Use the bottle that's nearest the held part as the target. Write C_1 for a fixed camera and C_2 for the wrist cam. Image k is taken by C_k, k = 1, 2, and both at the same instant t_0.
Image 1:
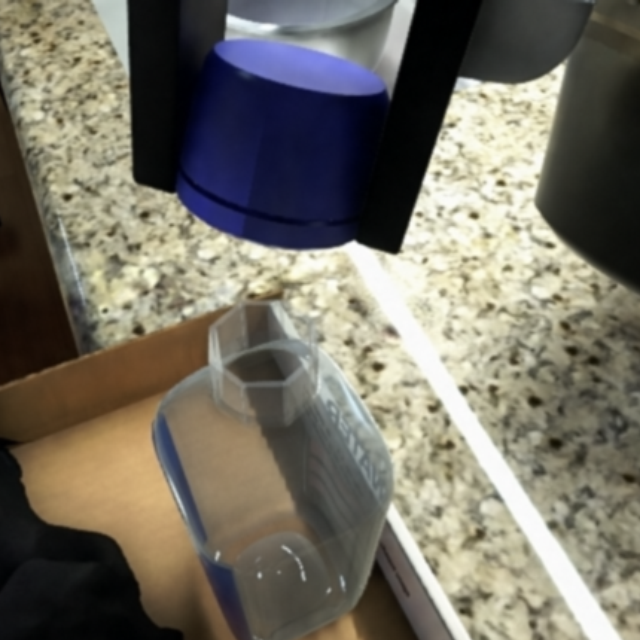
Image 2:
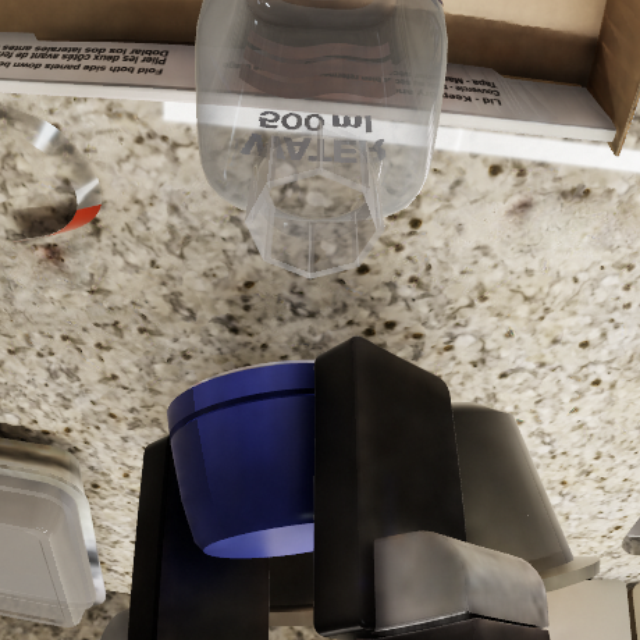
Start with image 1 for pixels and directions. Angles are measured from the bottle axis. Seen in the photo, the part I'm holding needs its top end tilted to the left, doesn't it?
Yes
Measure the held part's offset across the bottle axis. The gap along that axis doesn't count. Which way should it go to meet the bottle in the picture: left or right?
Left
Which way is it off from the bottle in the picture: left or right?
Right
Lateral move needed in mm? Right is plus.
-3 mm
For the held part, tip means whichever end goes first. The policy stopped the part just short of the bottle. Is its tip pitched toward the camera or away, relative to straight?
Its tip is pitched toward the camera.
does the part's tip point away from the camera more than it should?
no
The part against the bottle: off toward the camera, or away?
toward the camera
